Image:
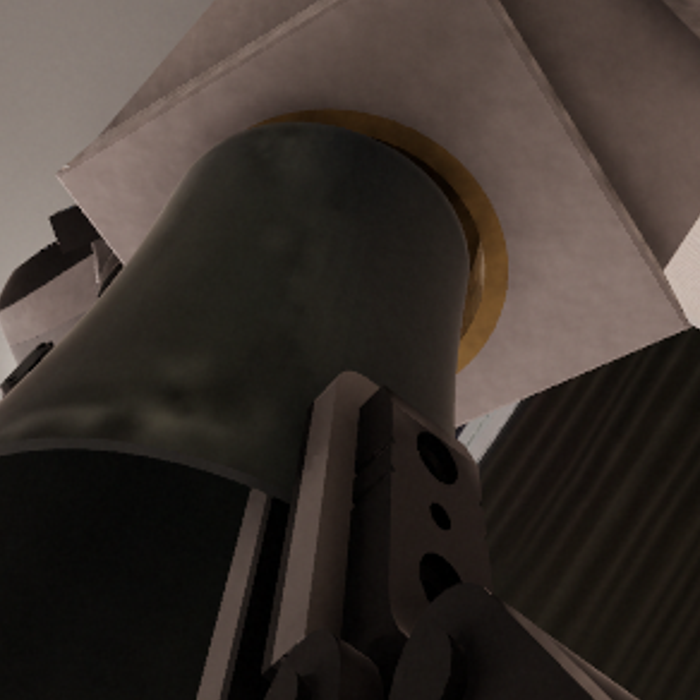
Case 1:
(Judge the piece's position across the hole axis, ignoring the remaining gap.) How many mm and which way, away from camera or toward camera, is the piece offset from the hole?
8 mm toward the camera.
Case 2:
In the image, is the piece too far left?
Yes
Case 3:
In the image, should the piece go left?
No
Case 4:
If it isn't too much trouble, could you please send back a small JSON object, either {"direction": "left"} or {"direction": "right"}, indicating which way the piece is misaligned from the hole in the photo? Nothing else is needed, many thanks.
{"direction": "left"}
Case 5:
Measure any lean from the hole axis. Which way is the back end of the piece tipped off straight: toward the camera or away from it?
The back end is tipped away from the camera.
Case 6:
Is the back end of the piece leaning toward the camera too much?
No
